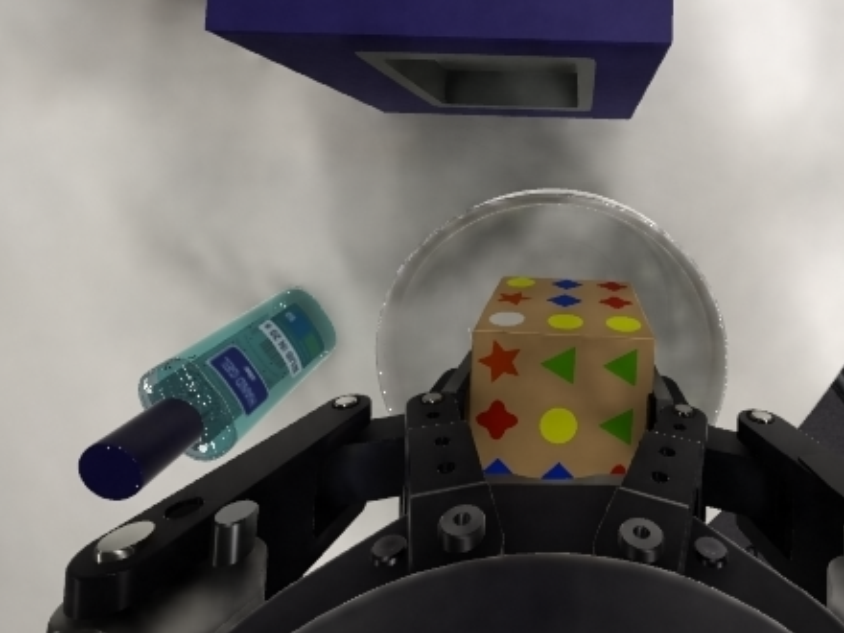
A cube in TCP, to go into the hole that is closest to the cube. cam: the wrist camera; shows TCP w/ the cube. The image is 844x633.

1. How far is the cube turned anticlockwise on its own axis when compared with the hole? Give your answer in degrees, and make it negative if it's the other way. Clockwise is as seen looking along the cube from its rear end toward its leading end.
-2
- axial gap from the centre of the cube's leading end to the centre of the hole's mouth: 74.0 mm
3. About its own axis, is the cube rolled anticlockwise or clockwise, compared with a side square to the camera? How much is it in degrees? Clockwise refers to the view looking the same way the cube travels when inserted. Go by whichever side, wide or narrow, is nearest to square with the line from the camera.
0°
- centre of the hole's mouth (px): (497, 87)
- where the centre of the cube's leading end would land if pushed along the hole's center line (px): (572, 90)
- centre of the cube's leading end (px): (565, 299)
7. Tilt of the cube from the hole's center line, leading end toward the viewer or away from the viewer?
toward
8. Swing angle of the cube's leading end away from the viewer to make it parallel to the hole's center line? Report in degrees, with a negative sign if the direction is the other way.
8
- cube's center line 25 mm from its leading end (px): (562, 368)
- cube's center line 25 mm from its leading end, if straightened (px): (563, 372)
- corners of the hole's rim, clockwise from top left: (378, 58), (576, 63), (578, 108), (443, 104)
